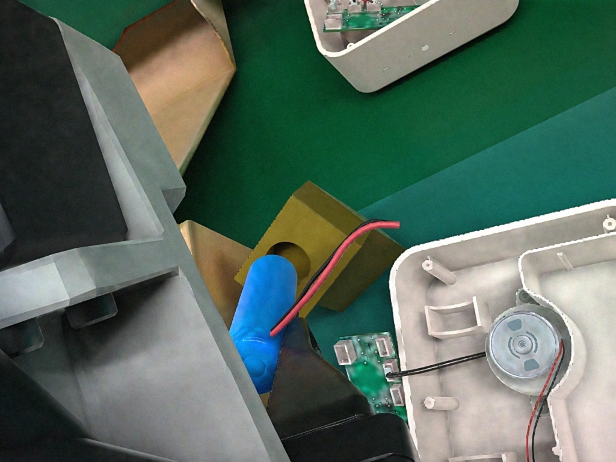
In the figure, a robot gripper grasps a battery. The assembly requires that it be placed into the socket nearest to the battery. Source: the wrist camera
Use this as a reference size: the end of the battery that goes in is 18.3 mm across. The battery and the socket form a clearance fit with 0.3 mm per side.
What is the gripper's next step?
Tilt the battery's back end 14° left, pivoting on its leading end. Shift the battery 1.8 mm down in the image. Then slide it straight in.
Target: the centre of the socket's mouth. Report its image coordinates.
(287, 264)
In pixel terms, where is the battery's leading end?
(272, 277)
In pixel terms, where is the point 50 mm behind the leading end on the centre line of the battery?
(259, 340)
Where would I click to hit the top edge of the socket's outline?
(287, 241)
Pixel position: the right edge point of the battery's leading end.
(297, 277)
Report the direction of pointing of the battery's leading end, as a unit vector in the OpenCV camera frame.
[0.02, -0.30, 0.95]
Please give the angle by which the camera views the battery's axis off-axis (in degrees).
22°
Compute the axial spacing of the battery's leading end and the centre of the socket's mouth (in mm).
18.1 mm
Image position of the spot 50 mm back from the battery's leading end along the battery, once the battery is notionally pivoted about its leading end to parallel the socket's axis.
(219, 340)
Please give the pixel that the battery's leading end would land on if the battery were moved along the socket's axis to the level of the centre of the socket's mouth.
(287, 260)
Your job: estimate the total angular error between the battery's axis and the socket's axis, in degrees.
14°
